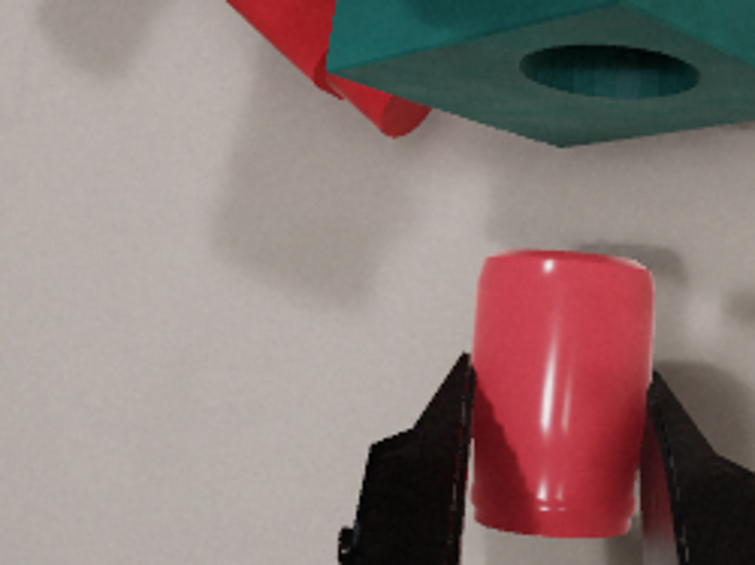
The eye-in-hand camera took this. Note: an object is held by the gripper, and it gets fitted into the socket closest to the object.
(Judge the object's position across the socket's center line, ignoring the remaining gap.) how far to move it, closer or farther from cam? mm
closer, 5.4 mm
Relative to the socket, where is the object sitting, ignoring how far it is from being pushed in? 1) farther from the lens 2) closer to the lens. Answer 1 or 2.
1
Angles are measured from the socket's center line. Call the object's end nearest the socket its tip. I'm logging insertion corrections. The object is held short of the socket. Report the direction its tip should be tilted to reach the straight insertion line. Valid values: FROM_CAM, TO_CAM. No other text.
FROM_CAM
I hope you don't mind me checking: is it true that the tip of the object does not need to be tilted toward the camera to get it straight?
Yes
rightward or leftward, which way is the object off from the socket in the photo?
leftward
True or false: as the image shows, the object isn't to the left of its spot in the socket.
False
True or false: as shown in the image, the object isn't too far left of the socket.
False
